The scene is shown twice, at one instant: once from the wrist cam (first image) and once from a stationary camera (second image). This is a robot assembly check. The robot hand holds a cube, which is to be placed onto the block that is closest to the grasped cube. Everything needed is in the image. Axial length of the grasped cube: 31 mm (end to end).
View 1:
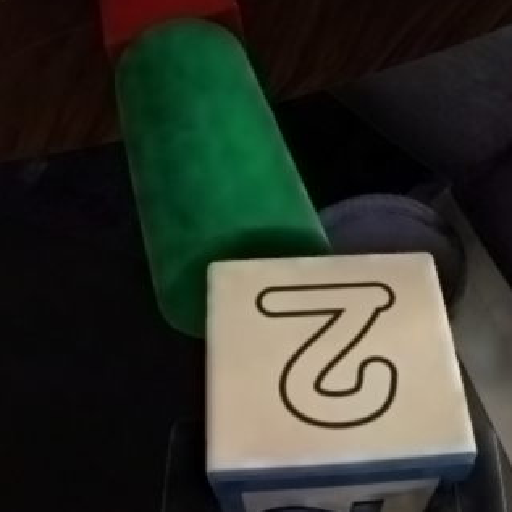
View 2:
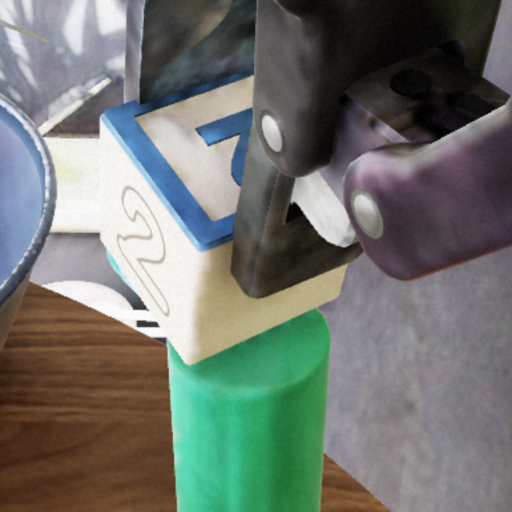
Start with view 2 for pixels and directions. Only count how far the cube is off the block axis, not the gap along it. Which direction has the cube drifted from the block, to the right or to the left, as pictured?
It has drifted to the left.
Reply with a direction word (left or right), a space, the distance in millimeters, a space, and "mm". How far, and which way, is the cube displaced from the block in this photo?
left 4.8 mm
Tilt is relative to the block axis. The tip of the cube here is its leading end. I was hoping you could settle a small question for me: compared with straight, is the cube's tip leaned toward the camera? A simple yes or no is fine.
No
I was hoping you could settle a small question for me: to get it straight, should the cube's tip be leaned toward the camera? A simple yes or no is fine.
Yes
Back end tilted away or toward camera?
toward
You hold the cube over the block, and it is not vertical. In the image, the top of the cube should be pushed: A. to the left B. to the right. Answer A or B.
A
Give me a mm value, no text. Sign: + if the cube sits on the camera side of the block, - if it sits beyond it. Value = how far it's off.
-6.9
